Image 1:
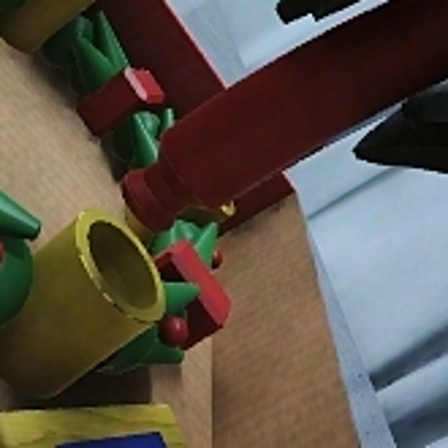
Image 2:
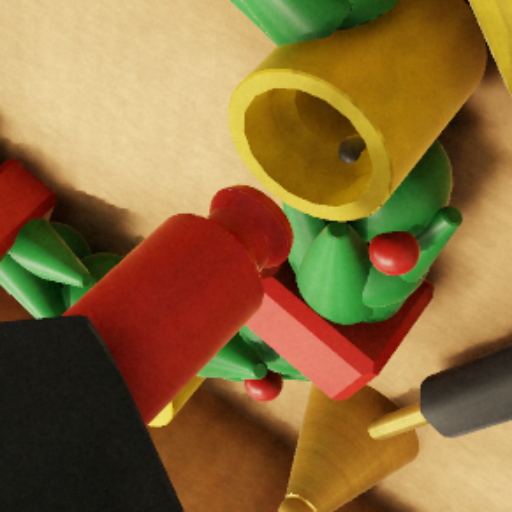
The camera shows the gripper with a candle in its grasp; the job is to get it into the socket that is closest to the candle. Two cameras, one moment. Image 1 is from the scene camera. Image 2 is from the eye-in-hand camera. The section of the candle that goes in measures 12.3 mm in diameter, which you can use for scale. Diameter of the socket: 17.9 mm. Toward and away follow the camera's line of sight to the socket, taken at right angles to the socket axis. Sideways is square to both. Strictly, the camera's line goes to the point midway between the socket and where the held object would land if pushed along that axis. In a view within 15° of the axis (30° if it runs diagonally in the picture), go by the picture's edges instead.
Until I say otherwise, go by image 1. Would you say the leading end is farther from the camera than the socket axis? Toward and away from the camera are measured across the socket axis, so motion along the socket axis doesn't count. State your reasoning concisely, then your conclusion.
Image 1: leading end at (140, 207), socket at (123, 264)
Image 2: leading end at (258, 218), socket at (305, 148)
Let g be the gap along the axis, d the offset away from image 1's camera, and s the offset downward in image 1
s ≈ -6.3 mm
In image 1 it looks 7.4 mm out along the axis: 0.91 g + 0.42 d + 0.01 s = 7.4
In image 2 it looks 1.5 mm across the axis (right is positive): -1.0 d - 0.02 s = 1.5
Solving: g = 8.8 mm, d = -1.4 mm
So: No
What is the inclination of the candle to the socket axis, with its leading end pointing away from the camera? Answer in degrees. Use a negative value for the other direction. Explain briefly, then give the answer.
If it were straight, the candle would be seen about 69° from end-on
It's seen about 73° from end-on
Its tail end leans 73 - 69 = 4° farther from the camera, so its leading end points closer to the camera
So: -4
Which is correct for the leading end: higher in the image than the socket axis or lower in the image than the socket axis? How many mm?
Higher, 6.3 mm
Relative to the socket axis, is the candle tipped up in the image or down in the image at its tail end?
Up
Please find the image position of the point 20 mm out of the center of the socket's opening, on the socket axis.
(217, 200)
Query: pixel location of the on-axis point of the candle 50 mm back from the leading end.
(409, 43)
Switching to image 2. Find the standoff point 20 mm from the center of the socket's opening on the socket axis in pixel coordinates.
(220, 243)
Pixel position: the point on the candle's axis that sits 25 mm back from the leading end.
(135, 339)
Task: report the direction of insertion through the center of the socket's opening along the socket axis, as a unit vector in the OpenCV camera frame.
[0.64, -0.58, 0.51]
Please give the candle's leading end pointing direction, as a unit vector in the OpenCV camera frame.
[0.69, -0.55, 0.47]
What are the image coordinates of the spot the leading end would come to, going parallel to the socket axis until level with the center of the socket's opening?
(293, 178)
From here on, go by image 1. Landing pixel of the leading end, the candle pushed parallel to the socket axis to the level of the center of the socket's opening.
(100, 237)
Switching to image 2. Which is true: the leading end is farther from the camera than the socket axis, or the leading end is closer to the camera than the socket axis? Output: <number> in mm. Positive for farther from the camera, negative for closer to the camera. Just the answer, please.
6.3
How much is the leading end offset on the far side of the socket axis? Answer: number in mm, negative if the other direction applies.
6.3
